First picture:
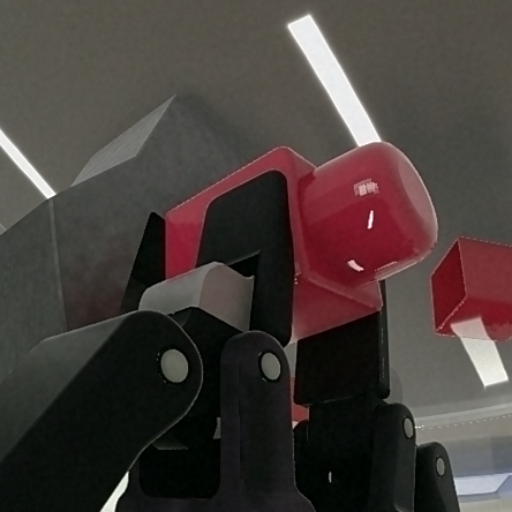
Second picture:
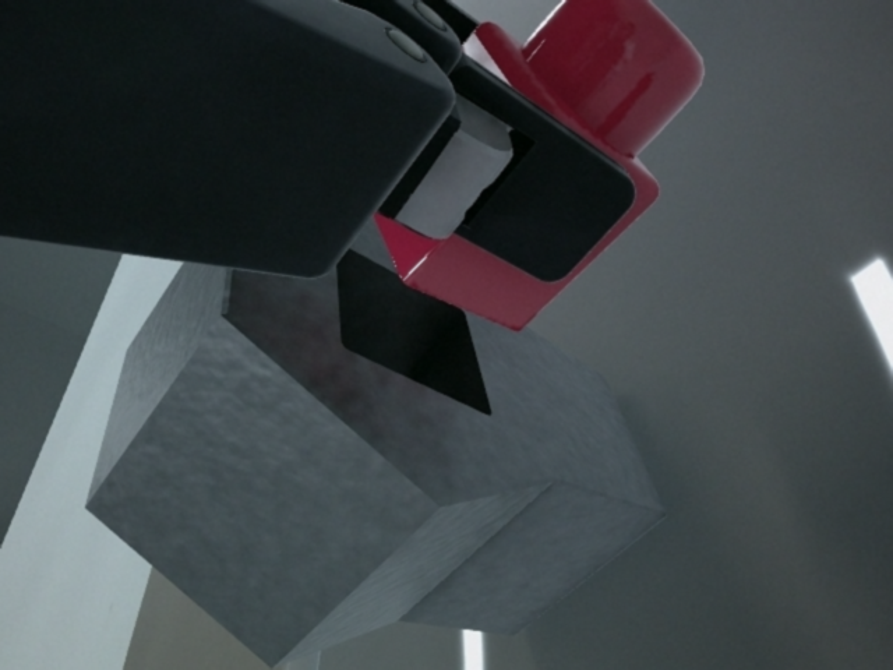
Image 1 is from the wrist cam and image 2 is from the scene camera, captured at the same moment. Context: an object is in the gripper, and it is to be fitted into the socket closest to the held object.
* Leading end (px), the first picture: [212, 286]
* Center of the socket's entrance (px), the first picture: [183, 291]
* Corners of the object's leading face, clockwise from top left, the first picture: [165, 211], [248, 249], [259, 355], [165, 332]
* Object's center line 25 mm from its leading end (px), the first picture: [291, 250]
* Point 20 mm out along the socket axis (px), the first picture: [235, 271]
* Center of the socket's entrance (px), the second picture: [411, 326]
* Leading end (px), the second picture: [437, 254]
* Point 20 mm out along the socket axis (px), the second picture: [472, 255]
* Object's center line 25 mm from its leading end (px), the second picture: [526, 158]
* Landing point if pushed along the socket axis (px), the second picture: [391, 309]
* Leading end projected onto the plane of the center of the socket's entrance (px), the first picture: [172, 300]
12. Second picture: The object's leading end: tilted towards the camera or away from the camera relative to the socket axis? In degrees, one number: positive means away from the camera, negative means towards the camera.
-1
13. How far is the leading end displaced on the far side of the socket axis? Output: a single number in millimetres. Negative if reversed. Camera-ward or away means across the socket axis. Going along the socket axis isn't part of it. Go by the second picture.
0.1
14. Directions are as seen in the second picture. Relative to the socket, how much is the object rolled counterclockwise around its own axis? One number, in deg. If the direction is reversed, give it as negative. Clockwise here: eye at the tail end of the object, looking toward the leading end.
15
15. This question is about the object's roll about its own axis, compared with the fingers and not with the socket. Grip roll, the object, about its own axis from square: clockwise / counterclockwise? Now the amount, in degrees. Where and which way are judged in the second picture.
11 degrees counterclockwise
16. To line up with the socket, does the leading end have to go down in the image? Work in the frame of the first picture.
No
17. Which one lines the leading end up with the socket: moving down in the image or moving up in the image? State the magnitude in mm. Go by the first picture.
1.4 mm up
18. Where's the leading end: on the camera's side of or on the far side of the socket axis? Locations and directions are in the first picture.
Camera's side
